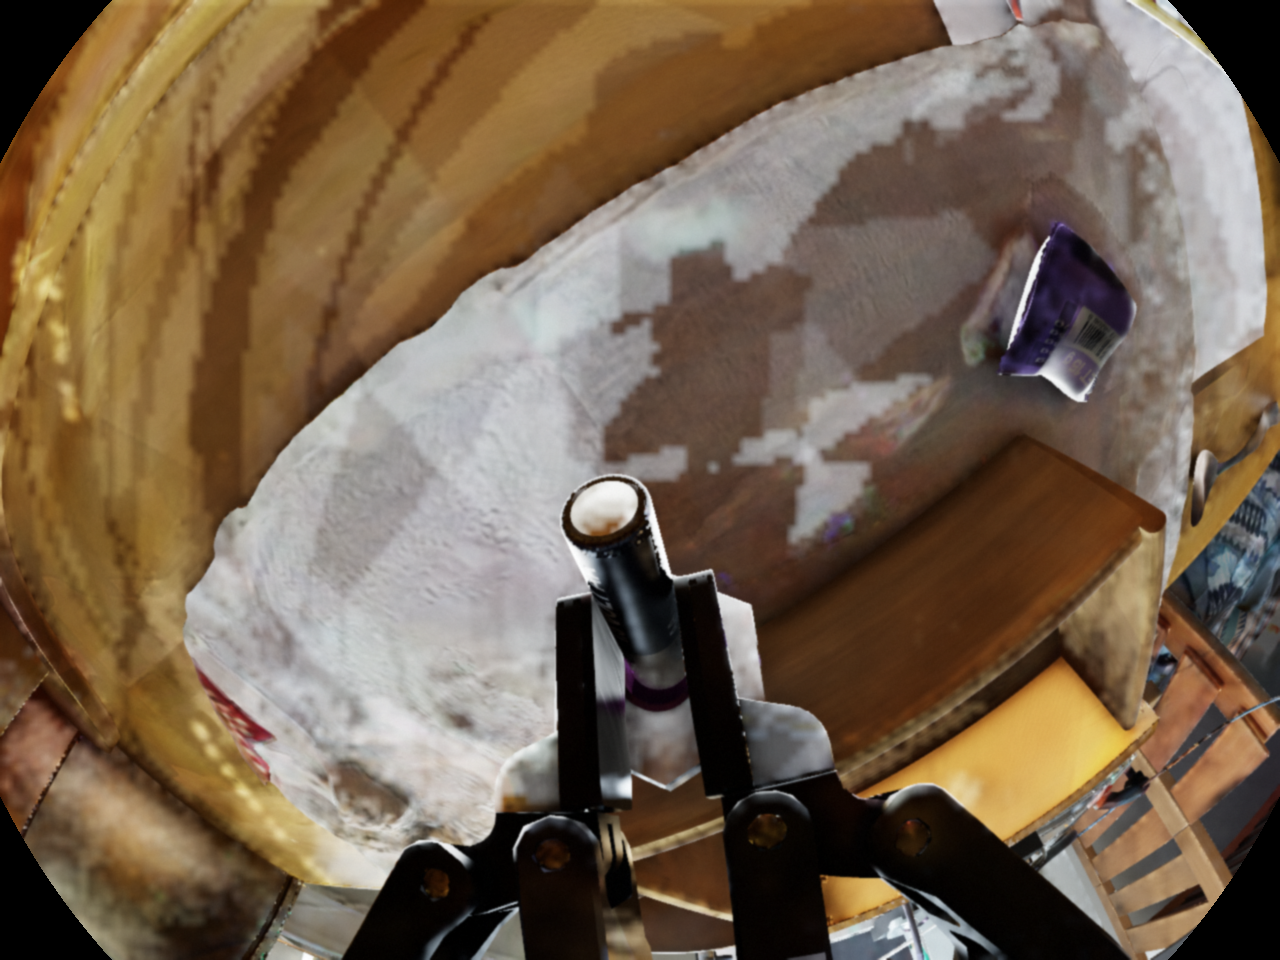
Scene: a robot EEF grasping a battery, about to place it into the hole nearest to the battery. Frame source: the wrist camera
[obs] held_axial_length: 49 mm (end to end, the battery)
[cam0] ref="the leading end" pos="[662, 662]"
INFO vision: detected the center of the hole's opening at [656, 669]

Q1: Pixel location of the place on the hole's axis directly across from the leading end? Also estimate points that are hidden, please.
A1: [656, 667]

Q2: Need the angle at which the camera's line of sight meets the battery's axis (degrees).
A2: 26 degrees

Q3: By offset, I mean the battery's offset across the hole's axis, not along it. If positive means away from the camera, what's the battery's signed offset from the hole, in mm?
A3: +0.8 mm

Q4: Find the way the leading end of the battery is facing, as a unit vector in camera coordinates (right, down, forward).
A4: [0.17, 0.72, 0.68]

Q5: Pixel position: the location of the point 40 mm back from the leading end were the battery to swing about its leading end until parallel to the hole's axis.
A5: [648, 583]

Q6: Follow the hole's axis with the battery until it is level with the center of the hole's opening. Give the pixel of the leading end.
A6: [662, 664]

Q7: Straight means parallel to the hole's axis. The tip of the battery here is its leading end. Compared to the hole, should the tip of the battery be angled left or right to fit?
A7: Left.

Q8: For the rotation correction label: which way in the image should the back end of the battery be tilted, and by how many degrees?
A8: Right, 3°

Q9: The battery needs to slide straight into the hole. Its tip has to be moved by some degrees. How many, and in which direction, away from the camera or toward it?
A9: 9 degrees, away from the camera.

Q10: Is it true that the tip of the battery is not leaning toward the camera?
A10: No
